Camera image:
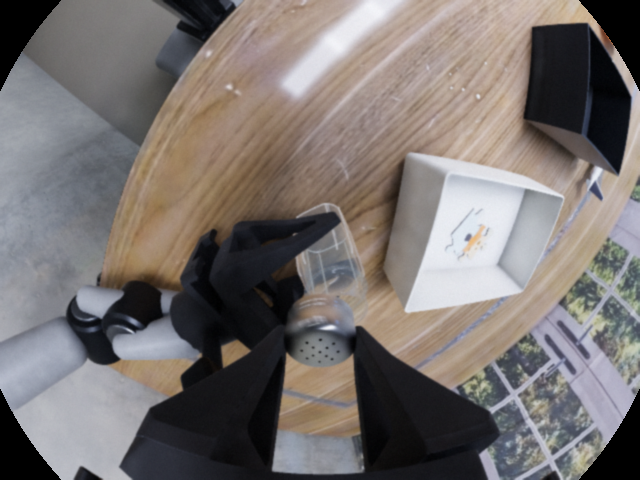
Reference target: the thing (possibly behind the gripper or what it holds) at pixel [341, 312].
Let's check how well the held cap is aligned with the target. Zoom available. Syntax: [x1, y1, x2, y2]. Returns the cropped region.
[230, 230, 390, 390]
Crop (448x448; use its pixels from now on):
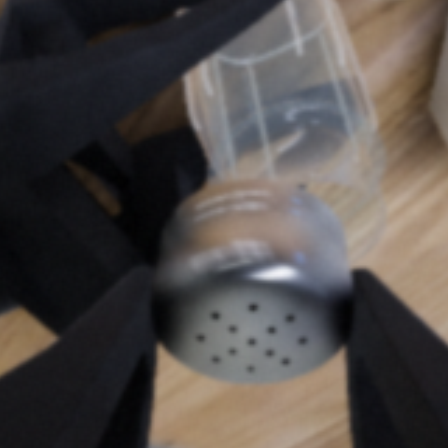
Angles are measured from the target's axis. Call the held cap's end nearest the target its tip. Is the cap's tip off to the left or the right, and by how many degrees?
The right, 5.8°
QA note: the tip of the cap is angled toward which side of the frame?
Right
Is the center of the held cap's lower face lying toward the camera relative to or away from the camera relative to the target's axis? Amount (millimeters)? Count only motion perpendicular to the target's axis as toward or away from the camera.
3.6 mm toward
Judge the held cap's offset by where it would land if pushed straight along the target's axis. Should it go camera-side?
No.
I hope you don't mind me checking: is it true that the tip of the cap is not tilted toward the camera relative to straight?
Yes
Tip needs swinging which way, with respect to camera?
Toward the camera.
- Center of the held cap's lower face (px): (253, 250)
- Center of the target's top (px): (311, 229)
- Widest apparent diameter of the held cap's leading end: 184 px
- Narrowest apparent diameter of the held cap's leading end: 131 px
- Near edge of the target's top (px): (303, 173)
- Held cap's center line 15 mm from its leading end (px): (252, 312)
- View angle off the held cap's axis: 44.1°
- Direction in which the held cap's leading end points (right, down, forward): [0.01, -0.43, 0.90]
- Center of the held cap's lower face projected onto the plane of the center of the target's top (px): (250, 228)
